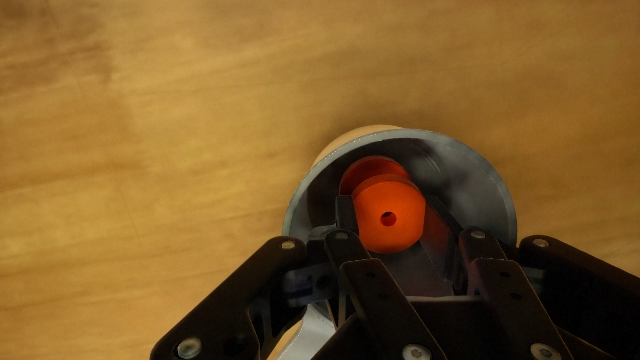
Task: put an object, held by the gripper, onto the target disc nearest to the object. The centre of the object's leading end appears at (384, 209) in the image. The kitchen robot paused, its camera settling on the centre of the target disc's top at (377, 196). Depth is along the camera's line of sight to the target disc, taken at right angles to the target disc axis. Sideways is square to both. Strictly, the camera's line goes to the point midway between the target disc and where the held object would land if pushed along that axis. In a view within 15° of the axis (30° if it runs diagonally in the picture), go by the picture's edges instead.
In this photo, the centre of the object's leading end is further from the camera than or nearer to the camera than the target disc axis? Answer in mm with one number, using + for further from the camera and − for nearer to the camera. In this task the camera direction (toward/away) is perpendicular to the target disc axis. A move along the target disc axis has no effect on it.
5.7

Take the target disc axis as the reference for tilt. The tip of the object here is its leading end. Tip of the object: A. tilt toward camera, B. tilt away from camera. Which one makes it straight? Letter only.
B

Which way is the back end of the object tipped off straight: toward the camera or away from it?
The back end is tipped away from the camera.
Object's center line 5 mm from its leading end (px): (386, 214)
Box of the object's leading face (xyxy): [346, 173, 423, 243]
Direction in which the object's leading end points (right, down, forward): [0.00, -0.35, 0.94]
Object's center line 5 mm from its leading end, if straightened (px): (386, 213)
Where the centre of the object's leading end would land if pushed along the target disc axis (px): (383, 205)
